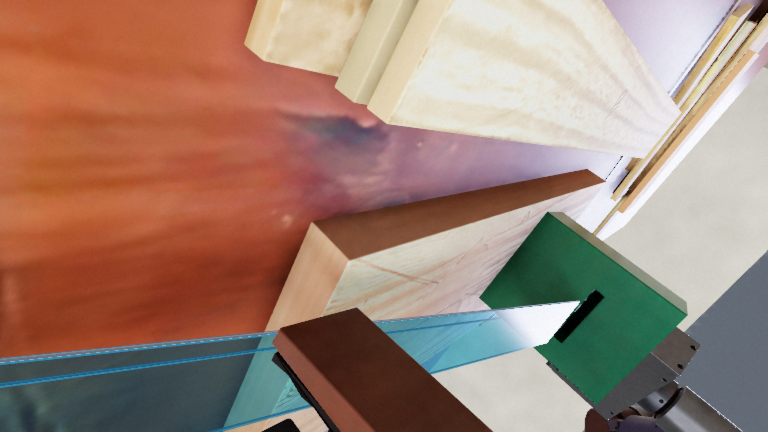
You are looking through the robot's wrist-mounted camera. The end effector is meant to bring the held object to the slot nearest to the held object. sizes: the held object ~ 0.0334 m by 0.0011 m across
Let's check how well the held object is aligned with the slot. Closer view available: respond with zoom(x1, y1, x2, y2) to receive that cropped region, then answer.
zoom(460, 250, 640, 430)
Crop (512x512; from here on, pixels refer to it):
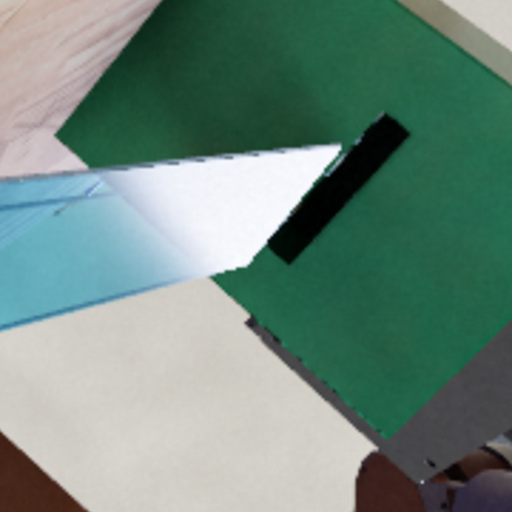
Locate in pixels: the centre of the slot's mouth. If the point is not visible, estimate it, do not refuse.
[335, 189]
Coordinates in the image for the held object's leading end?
[292, 205]
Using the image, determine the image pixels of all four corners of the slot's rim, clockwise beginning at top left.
[383, 110], [412, 132], [289, 266], [263, 243]
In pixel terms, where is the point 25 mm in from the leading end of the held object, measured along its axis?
[248, 213]
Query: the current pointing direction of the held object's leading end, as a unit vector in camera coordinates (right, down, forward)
[0.65, 0.11, 0.75]
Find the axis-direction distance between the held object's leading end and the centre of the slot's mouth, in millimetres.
2.5
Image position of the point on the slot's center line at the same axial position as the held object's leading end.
[333, 192]
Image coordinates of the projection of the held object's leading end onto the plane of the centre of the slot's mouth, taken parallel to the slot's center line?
[295, 202]
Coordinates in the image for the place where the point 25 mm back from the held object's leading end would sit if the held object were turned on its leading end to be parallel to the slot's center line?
[265, 230]
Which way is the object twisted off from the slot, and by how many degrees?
Counterclockwise, 3°
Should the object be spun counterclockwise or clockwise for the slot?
Clockwise
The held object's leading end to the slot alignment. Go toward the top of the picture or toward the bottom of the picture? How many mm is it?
3.7 mm up
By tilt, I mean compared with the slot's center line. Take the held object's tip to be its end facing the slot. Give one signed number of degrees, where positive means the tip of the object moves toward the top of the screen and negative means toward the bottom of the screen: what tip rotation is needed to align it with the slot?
6
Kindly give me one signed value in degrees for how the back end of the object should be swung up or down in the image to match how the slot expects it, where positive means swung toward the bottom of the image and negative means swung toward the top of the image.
+6°
